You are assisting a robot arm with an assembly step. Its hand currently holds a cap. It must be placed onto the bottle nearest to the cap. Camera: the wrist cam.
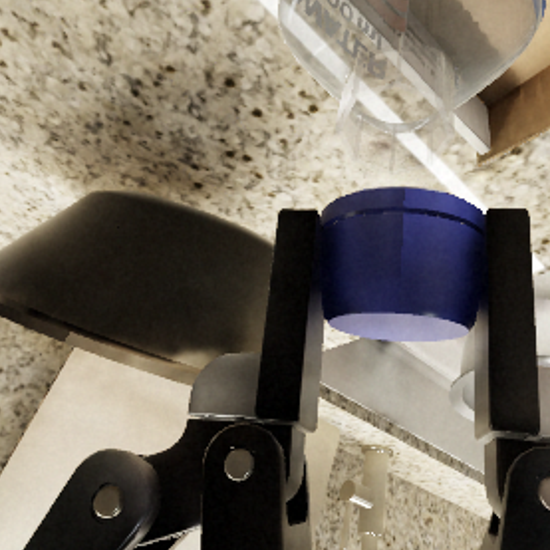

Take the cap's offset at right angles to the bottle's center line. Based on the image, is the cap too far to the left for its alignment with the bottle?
No
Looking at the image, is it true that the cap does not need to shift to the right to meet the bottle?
Yes
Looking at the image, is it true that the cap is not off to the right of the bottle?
No
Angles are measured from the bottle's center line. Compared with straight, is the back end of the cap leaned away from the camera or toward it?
Away from the camera
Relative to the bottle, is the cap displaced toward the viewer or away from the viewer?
Away from the viewer
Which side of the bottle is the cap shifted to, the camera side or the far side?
The far side, 1 mm.
